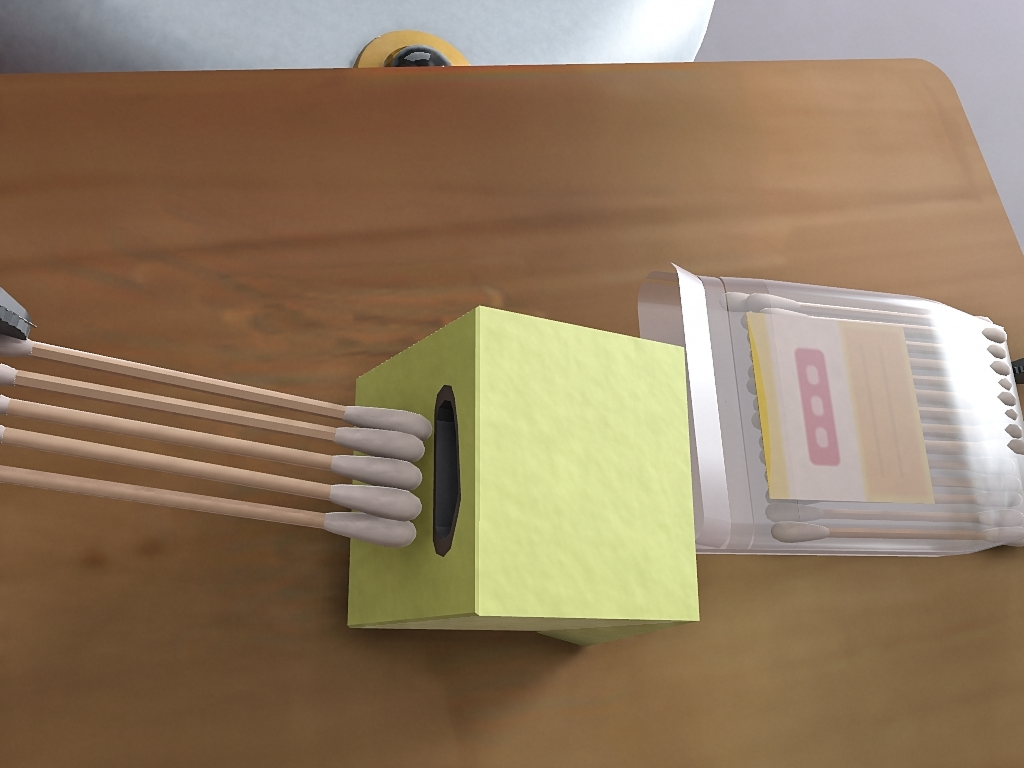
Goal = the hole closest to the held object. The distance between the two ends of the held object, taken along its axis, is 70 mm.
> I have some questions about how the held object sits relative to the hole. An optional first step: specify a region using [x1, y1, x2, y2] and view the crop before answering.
[0, 138, 630, 768]
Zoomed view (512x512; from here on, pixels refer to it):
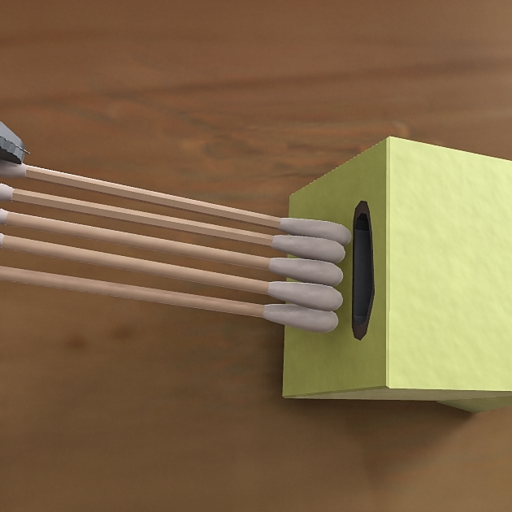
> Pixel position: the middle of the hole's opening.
(363, 267)
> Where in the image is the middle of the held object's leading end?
(346, 278)
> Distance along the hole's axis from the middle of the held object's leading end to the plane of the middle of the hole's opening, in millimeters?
2.8 mm
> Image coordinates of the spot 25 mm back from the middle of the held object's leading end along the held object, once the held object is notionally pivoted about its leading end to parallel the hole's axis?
(211, 265)
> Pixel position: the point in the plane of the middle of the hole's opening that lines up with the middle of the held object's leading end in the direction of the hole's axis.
(360, 279)
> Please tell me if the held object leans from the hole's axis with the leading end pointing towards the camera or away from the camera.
towards
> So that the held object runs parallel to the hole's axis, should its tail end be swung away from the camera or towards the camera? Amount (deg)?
11° towards
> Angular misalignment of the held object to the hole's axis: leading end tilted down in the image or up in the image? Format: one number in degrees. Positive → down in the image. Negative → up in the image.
+4
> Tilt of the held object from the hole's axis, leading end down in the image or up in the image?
down
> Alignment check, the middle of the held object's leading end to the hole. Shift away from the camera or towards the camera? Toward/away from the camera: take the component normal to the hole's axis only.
towards
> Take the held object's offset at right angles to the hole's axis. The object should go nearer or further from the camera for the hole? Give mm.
Nearer, 0.8 mm.
